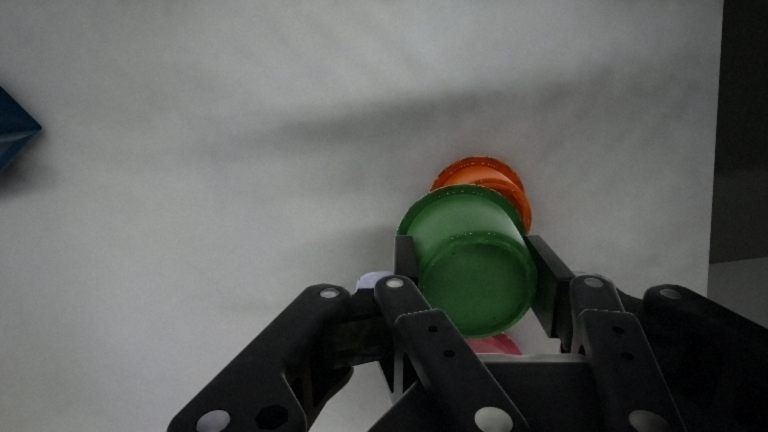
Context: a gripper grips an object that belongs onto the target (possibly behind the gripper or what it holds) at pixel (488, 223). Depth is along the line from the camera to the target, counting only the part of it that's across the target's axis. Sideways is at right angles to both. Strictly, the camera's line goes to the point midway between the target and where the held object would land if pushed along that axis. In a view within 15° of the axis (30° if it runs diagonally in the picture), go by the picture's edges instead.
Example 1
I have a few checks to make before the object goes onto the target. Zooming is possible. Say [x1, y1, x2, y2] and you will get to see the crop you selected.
[340, 110, 600, 370]
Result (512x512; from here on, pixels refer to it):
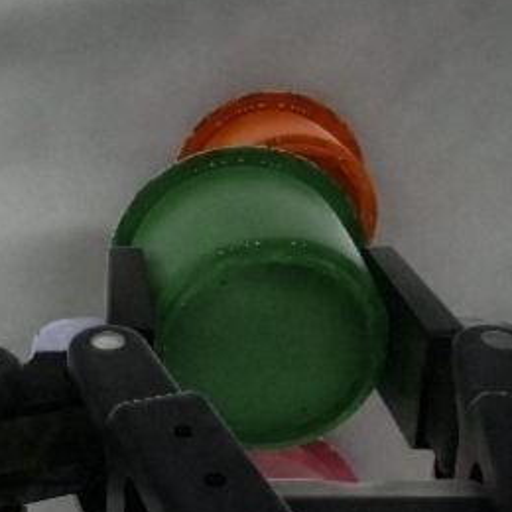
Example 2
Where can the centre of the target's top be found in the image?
(292, 223)
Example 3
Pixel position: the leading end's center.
(235, 266)
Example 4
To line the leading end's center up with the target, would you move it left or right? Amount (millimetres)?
right, 15.3 mm
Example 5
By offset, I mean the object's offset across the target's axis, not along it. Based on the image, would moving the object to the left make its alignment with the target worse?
Yes
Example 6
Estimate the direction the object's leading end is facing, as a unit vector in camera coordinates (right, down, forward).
[0.01, -0.37, 0.93]
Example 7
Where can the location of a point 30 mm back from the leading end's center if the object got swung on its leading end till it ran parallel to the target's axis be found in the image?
(258, 325)
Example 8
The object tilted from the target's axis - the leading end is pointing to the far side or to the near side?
near side
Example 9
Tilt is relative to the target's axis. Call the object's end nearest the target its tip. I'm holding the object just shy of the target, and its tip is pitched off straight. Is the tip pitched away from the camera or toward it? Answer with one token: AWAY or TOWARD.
TOWARD
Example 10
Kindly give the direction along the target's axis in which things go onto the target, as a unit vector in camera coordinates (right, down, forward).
[0.03, -0.29, 0.96]
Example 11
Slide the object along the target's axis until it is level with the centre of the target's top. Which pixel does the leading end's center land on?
(224, 237)
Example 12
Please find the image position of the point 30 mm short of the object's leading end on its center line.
(261, 337)
